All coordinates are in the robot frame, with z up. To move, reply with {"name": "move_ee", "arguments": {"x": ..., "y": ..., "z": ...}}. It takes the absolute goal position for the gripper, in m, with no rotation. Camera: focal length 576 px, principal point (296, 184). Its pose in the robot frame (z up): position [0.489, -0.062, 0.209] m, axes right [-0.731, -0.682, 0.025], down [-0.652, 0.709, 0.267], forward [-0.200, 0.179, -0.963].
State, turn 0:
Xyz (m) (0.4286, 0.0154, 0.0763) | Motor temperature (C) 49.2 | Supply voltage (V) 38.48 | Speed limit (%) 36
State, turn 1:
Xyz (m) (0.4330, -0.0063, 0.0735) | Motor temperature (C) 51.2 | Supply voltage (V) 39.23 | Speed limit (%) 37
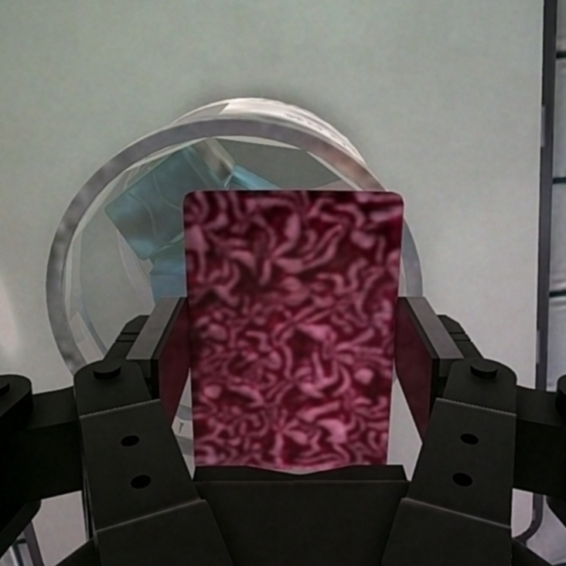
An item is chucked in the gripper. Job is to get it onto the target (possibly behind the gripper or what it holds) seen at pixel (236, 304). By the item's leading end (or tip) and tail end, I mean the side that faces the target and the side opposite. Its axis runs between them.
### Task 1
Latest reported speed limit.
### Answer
37%
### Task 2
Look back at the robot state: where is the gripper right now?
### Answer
(0.4330, -0.0063, 0.0735)
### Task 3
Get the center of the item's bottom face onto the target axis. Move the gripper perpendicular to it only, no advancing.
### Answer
{"name": "move_ee", "arguments": {"x": 0.4508, "y": -0.0039, "z": 0.0735}}
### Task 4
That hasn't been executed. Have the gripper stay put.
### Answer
{"name": "move_ee", "arguments": {"x": 0.4330, "y": -0.0063, "z": 0.0735}}
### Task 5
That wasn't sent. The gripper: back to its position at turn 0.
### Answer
{"name": "move_ee", "arguments": {"x": 0.4286, "y": 0.0154, "z": 0.0763}}
